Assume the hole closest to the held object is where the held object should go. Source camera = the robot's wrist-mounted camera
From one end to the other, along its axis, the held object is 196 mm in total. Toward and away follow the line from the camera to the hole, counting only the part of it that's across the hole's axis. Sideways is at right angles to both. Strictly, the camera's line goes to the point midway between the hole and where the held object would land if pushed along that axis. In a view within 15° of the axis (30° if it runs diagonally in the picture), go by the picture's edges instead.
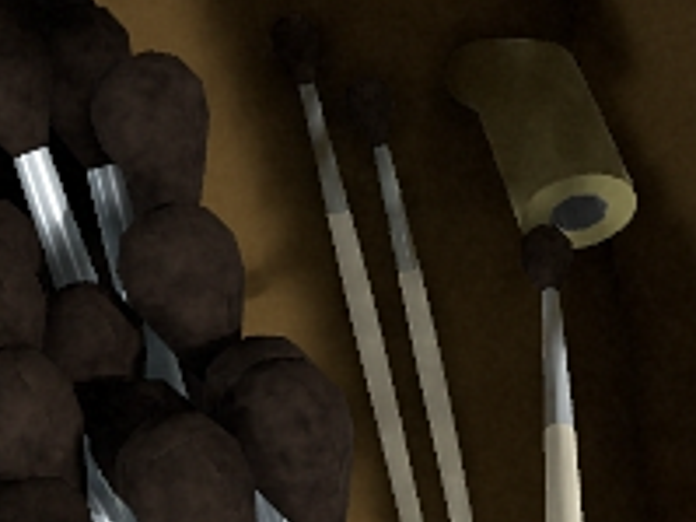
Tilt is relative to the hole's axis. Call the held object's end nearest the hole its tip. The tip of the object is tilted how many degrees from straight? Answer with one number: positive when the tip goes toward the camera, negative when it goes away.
-9.6°
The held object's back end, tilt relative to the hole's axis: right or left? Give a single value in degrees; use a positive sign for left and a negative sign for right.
+9.9
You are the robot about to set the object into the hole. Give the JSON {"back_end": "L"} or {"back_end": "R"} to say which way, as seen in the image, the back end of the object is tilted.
{"back_end": "L"}
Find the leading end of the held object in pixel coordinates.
[545, 232]
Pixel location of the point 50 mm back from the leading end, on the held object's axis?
[557, 399]
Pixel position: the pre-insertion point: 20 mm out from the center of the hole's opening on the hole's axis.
[603, 277]
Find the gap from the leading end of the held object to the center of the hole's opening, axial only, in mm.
3.7 mm
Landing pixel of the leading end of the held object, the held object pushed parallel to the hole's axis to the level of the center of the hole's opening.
[540, 221]
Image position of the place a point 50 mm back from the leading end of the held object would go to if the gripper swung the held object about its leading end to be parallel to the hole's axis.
[604, 410]
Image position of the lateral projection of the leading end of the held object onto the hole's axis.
[583, 224]
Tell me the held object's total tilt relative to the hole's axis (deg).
13.8°
